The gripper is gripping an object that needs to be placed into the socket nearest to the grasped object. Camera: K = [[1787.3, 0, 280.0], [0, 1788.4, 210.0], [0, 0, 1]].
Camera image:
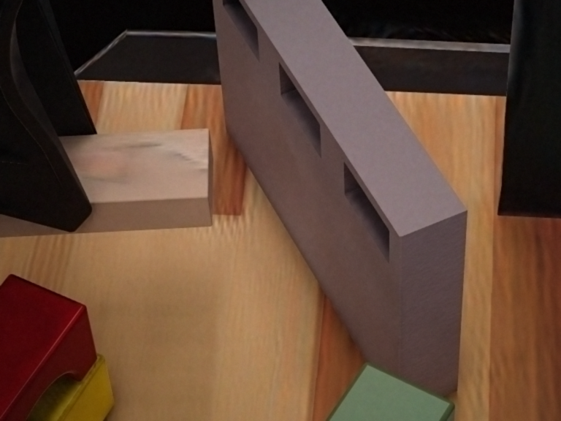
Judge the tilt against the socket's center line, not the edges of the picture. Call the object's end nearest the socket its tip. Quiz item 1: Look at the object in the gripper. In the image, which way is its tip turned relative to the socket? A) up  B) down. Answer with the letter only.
B
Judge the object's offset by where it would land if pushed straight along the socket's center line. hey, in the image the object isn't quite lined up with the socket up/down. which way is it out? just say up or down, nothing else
down
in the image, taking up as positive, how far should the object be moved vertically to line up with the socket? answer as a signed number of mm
+9.9 mm
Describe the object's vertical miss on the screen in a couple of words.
Too far down
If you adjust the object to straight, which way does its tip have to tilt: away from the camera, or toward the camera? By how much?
Away from the camera, 17 degrees
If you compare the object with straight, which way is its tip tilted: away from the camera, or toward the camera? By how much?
Toward the camera, 17 degrees
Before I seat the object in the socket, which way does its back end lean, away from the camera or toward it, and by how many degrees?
Away from the camera, by 17 degrees.
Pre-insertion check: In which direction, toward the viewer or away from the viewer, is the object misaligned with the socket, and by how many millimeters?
Toward the viewer, 7.5 mm
